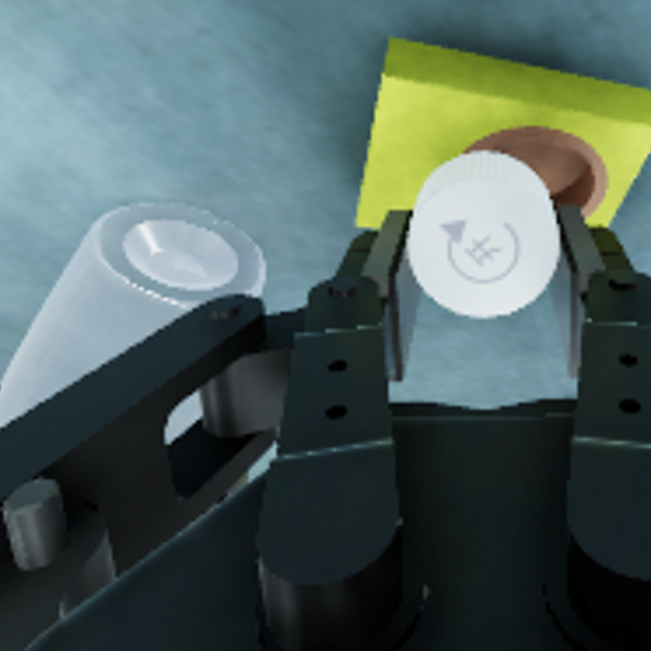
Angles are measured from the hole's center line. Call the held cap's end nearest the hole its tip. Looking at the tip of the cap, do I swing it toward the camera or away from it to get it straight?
Toward
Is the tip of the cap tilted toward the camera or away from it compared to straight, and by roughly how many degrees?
Away from the camera, 28°
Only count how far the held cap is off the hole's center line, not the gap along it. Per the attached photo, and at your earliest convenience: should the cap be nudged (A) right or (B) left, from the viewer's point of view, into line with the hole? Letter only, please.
A
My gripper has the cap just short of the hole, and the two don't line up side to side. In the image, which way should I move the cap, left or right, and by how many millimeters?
Right, 10.7 mm
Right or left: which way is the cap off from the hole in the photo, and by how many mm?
Left, 10.7 mm
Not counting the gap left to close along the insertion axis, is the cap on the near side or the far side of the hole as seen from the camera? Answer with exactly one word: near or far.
near
